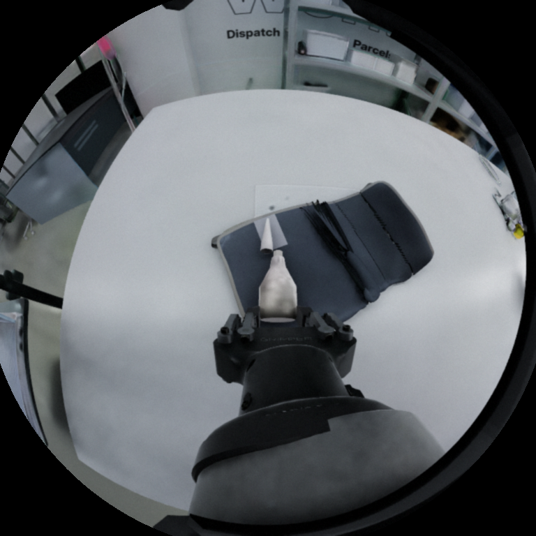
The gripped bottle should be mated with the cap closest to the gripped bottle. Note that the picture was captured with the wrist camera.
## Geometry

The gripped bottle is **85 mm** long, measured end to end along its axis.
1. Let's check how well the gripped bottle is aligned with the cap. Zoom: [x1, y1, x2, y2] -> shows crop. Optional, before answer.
[220, 210, 320, 310]
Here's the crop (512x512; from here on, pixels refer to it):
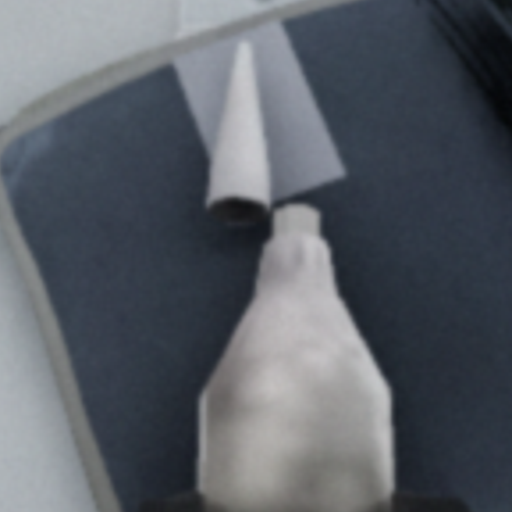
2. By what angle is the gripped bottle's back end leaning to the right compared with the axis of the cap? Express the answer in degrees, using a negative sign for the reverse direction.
0
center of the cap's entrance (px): (238, 211)
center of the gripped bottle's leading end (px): (296, 215)
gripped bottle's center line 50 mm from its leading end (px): (296, 411)
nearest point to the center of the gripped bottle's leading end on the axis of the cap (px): (238, 215)
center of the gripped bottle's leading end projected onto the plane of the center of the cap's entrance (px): (296, 210)
